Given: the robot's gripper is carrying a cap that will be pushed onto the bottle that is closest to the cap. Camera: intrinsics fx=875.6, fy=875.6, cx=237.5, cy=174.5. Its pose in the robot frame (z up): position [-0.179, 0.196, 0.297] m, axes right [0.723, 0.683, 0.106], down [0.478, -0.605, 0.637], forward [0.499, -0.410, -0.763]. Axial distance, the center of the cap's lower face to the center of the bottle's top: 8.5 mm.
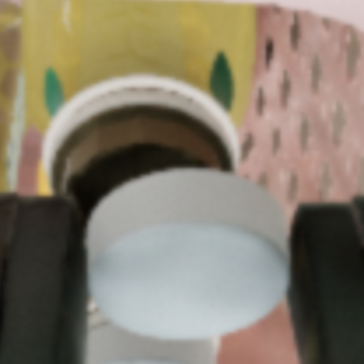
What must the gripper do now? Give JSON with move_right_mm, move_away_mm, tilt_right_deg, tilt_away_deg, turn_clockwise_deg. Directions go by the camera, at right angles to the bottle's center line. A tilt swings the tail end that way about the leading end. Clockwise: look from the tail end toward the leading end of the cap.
{"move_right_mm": -8.1, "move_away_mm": 0.0, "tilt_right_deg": 1, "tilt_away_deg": -9, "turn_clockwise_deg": 0}
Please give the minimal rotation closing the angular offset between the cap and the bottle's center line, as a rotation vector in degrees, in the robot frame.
[-7, -5, 0]
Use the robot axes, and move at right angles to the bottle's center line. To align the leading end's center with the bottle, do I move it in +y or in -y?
-y
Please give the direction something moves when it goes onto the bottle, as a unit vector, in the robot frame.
[0.00, 0.00, -1.00]
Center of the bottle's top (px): [144, 207]
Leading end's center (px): [187, 233]
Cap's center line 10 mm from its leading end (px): [189, 276]
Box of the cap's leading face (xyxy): [87, 167, 286, 290]
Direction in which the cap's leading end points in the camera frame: [-0.08, -0.75, 0.66]
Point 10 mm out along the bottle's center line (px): [145, 242]
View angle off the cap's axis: 52.4°
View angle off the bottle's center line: 41.7°
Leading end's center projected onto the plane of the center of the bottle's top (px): [184, 204]
